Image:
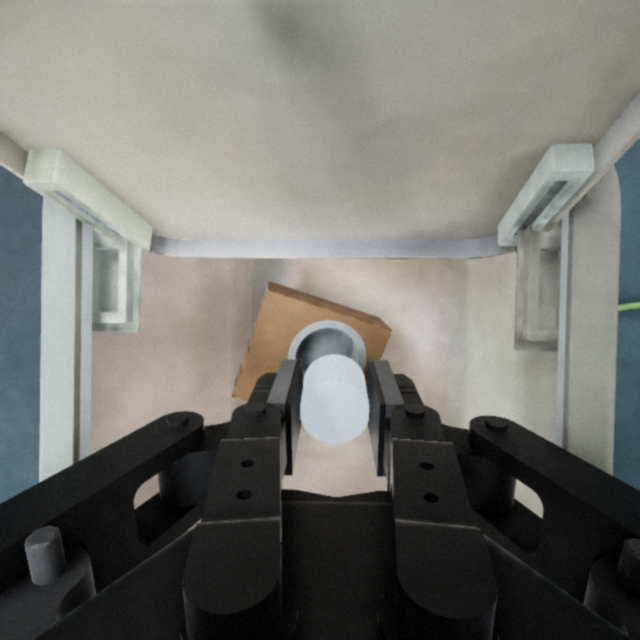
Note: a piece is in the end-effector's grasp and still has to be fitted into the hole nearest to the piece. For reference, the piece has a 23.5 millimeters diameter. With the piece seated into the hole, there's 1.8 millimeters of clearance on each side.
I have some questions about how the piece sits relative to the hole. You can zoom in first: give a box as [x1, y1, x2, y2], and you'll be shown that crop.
[280, 290, 440, 450]
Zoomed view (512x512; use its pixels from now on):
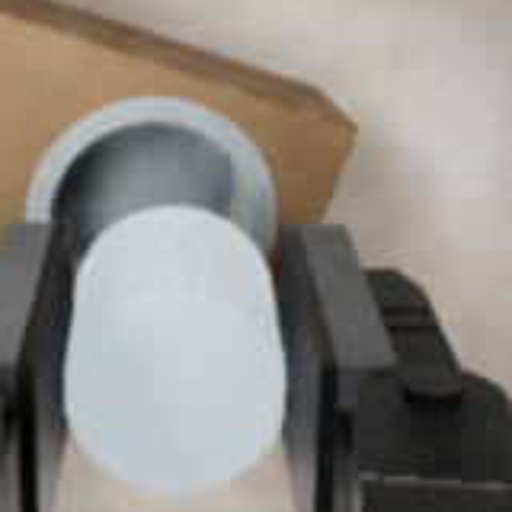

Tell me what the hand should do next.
Swing the piece's tail end 8 degrees right, pivoting on its leading end. Move the piece 2.1 mm toward the camera. Then push it straight in.

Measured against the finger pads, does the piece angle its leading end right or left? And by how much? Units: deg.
0 degrees
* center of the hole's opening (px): x=151, y=219
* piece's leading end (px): x=173, y=297
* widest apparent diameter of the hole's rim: 203 px
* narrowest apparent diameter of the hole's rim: 191 px
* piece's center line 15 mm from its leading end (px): x=174, y=355
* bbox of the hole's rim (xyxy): [50, 122, 251, 314]
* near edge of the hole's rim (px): x=117, y=128
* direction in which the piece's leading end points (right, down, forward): [0.02, -0.29, 0.96]
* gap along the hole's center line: 22.3 mm
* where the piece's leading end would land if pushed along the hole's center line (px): x=151, y=235
